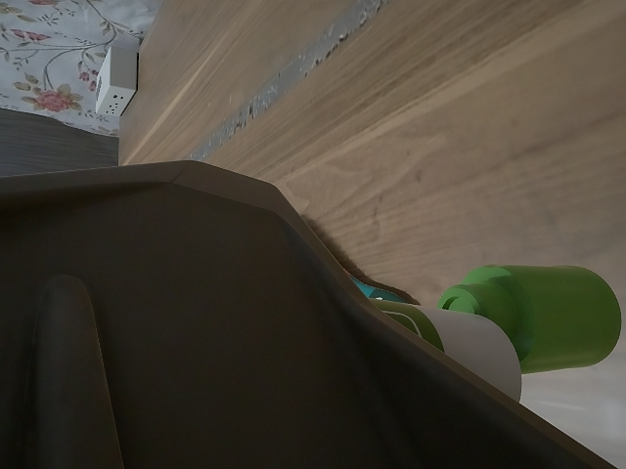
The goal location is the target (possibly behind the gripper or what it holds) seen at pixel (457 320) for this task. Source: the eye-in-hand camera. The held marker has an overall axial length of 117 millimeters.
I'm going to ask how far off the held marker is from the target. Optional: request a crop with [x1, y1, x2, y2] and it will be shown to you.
[356, 199, 626, 469]
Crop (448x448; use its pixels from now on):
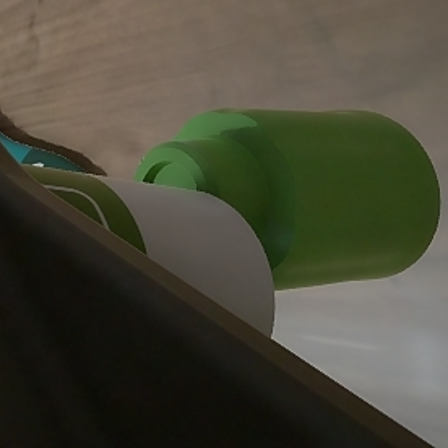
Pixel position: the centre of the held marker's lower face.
(188, 294)
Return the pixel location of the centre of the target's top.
(168, 201)
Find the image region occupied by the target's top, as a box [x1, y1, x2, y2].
[126, 140, 216, 263]
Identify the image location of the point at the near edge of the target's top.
(215, 194)
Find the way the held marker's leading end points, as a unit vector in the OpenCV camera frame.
[0.82, 0.18, 0.54]
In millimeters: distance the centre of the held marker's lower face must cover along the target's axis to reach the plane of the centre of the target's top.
1.9 mm
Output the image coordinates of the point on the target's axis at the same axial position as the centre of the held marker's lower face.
(152, 201)
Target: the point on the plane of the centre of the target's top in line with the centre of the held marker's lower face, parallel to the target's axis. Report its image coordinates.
(204, 292)
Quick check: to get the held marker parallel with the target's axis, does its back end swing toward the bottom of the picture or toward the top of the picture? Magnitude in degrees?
6 degrees down
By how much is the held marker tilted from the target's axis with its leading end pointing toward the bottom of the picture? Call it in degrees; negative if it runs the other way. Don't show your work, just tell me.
6
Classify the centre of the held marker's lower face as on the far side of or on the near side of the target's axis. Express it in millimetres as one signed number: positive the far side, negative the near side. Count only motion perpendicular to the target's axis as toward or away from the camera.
-2.6
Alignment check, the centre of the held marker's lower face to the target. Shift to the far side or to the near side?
far side
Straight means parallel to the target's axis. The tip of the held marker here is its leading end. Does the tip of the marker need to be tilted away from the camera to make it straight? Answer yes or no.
no
